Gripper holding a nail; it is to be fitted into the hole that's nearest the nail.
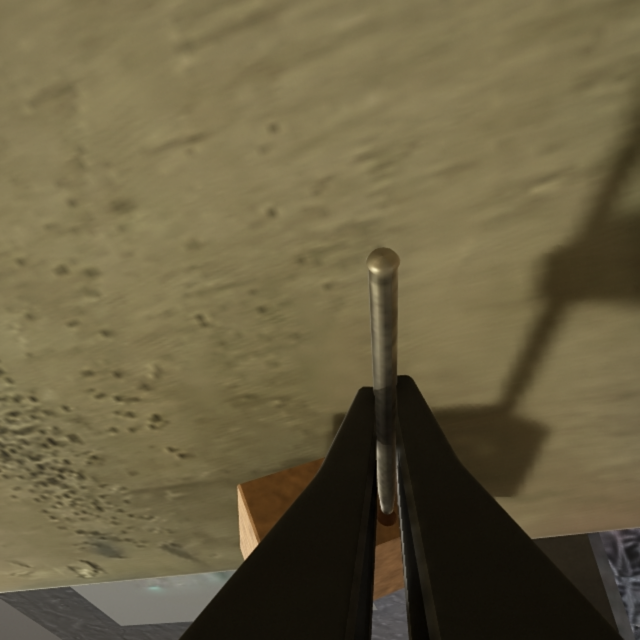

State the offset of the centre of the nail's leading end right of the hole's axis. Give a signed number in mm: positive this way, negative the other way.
-0.4

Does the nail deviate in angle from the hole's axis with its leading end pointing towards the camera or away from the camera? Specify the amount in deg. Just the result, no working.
11° away

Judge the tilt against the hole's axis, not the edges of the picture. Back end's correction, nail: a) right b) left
a

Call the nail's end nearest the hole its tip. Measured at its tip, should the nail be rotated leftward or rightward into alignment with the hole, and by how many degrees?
Leftward, 6°
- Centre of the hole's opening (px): [386, 516]
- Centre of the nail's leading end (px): [387, 508]
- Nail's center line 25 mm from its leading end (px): [386, 467]
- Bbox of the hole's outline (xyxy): [376, 507, 396, 526]
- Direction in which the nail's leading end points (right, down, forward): [0.10, 0.65, 0.75]
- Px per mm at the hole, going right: 3.6

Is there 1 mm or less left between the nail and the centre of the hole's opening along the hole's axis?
No
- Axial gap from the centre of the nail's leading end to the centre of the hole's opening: 4.0 mm
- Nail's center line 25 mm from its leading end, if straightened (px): [401, 454]
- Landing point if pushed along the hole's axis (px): [385, 516]
